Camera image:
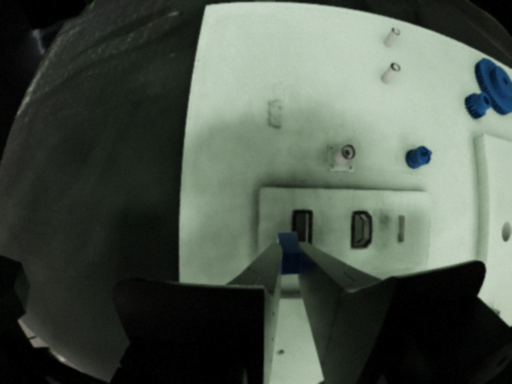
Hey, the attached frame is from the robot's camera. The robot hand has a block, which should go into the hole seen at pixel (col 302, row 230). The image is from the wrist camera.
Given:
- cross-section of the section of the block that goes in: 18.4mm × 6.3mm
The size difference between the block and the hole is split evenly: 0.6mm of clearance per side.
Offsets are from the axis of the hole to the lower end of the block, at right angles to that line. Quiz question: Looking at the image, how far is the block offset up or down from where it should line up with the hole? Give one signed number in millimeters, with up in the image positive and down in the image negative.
-8.3 mm
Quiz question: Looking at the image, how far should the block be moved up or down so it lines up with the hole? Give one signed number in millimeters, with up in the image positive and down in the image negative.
+8.3 mm
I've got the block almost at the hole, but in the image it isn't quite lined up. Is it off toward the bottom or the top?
bottom
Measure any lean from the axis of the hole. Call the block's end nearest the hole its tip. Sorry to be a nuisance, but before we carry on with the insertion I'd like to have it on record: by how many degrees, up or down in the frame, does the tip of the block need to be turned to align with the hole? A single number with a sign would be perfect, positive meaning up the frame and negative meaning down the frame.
-6°
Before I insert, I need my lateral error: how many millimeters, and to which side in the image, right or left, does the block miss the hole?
10.4 mm, left
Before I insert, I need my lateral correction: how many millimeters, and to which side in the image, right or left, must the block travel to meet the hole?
10.4 mm, right
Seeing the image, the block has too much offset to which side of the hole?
The left
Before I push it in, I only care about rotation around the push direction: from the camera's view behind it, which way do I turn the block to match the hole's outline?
Clockwise
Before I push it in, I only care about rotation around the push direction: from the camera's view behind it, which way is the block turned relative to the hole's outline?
Counterclockwise
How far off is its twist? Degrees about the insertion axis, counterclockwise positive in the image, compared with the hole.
+3
